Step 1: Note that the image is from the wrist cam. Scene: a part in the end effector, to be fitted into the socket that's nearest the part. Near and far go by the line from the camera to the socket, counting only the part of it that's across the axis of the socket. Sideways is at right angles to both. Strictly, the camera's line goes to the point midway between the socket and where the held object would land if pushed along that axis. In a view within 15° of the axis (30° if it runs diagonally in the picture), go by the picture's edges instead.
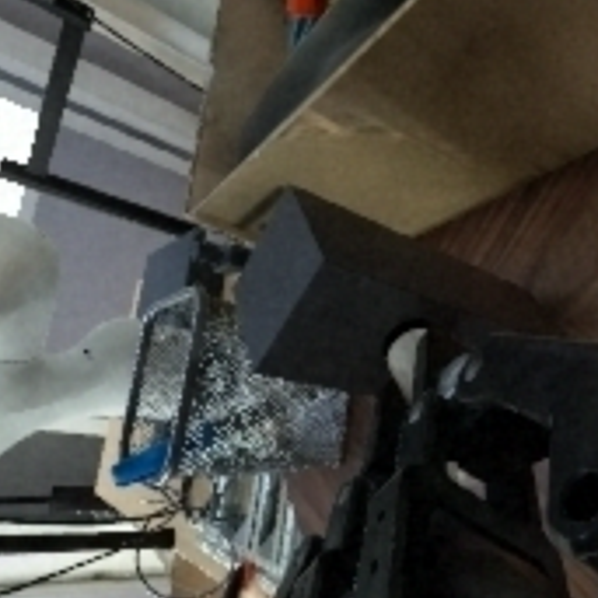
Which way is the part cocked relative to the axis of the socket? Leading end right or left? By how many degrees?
2° left
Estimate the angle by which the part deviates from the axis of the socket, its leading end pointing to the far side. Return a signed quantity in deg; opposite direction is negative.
-4
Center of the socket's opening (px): [408, 341]
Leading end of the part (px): [410, 347]
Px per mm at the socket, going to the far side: 2.0
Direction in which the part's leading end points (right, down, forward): [-0.39, -0.70, 0.60]
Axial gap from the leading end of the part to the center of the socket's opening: 0.0032 m
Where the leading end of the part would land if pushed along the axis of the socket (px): [406, 340]
